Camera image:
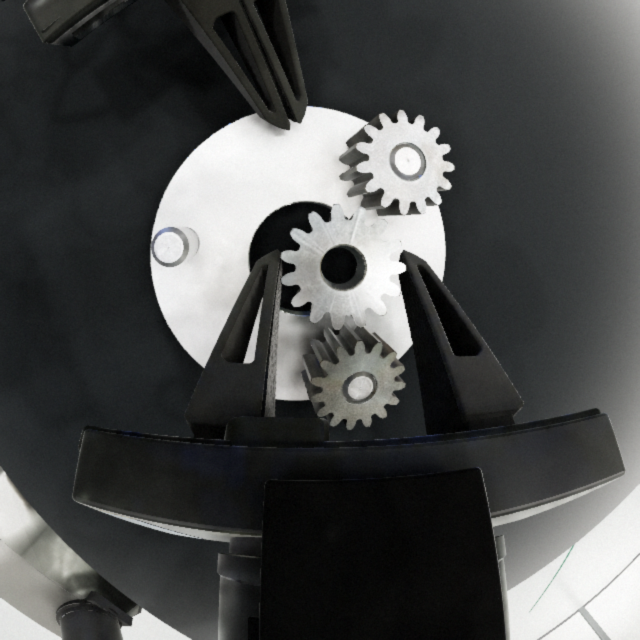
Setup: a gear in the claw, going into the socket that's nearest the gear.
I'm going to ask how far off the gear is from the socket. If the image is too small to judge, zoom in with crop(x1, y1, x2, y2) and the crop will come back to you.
crop(220, 130, 480, 390)
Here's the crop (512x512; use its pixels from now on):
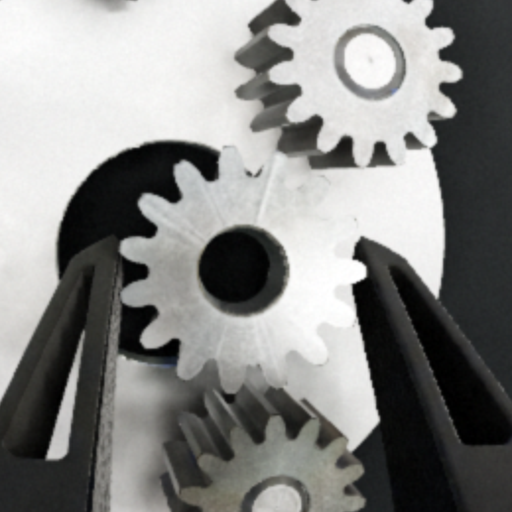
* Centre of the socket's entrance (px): (171, 255)
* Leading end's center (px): (233, 267)
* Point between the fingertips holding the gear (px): (238, 249)
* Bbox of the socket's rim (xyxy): [57, 140, 281, 364]
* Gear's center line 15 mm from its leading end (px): (238, 268)
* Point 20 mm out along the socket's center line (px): (187, 265)
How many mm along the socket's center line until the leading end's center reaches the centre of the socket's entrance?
Can't tell exactly from nearly end-on: roughly 3 to 18 mm. A side view would help.
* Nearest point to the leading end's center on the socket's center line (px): (179, 260)
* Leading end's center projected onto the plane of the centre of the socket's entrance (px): (221, 261)
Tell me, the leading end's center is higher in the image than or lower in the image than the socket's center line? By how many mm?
1.6 mm lower
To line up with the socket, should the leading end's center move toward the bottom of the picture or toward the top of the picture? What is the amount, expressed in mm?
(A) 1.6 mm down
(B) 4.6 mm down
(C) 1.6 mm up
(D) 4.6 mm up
C
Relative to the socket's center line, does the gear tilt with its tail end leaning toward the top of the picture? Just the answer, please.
Yes
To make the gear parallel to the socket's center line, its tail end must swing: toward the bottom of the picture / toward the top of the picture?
Down
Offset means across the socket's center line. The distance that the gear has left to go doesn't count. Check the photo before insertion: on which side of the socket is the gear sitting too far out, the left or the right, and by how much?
The right, 11.3 mm
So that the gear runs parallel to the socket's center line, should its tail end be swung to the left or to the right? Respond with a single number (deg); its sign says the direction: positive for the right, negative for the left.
+11
